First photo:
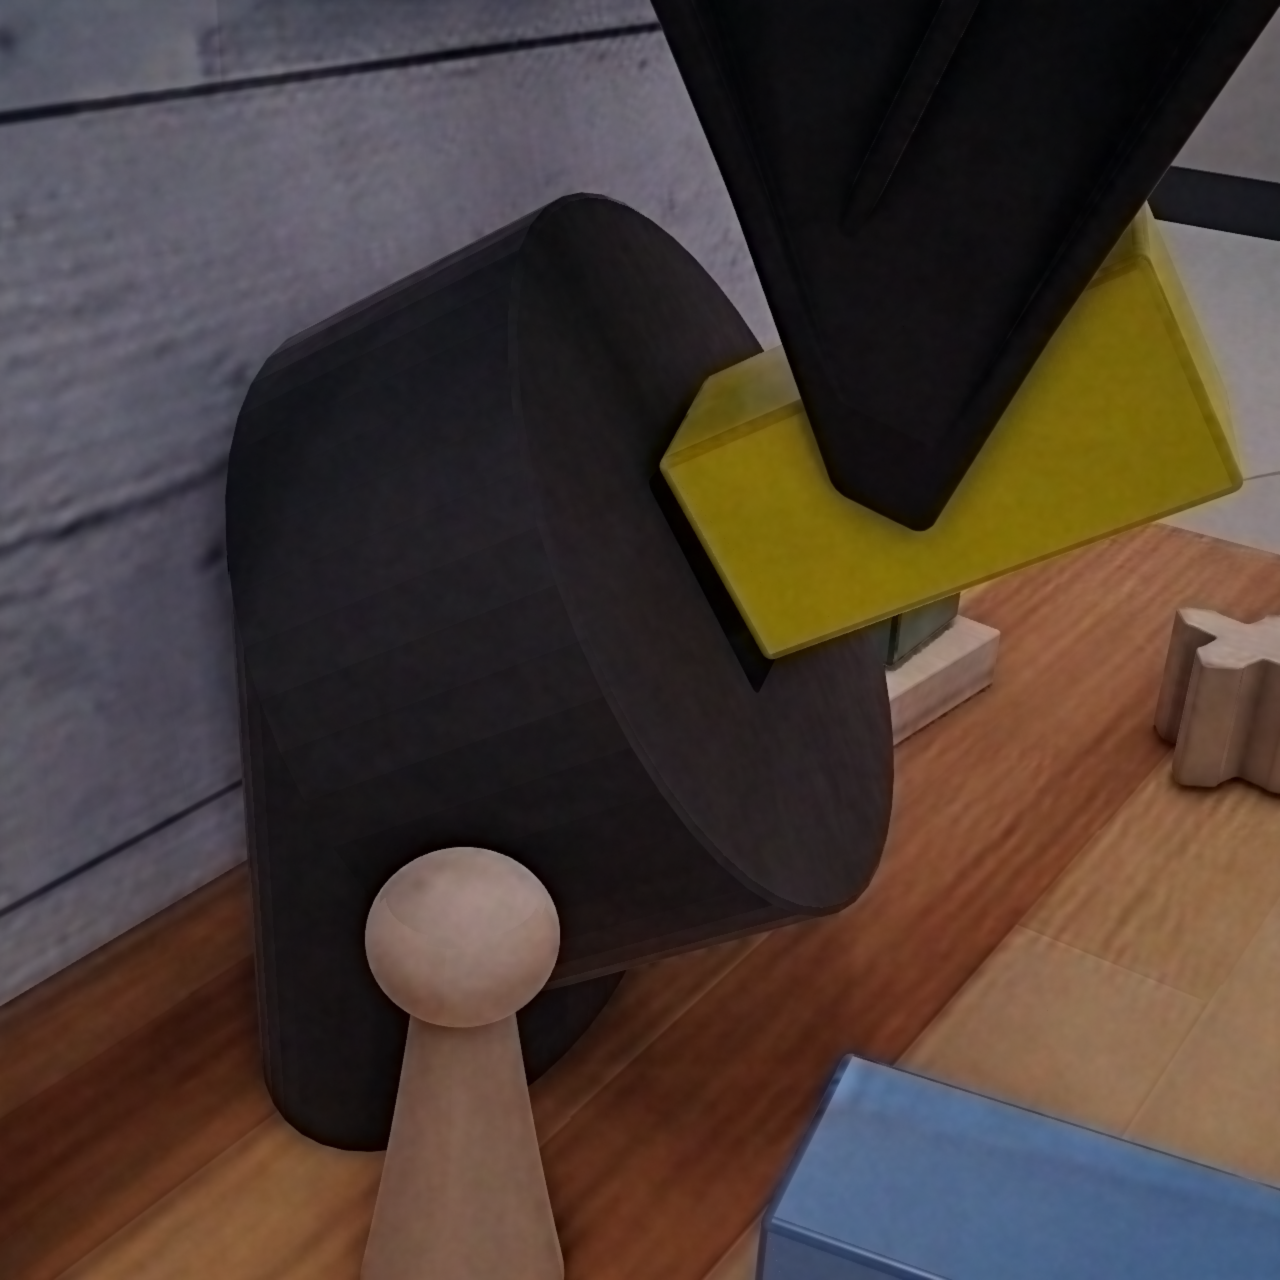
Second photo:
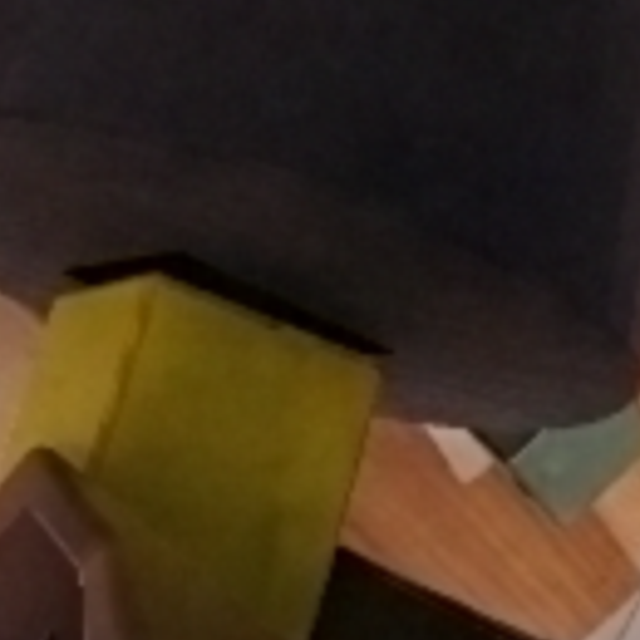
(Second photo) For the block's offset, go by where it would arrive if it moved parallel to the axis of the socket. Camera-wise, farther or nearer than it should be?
Nearer
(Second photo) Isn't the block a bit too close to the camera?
Yes
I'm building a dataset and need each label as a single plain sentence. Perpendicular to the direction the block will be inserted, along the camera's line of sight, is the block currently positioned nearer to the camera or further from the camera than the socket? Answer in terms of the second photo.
It is positioned nearer to the camera.
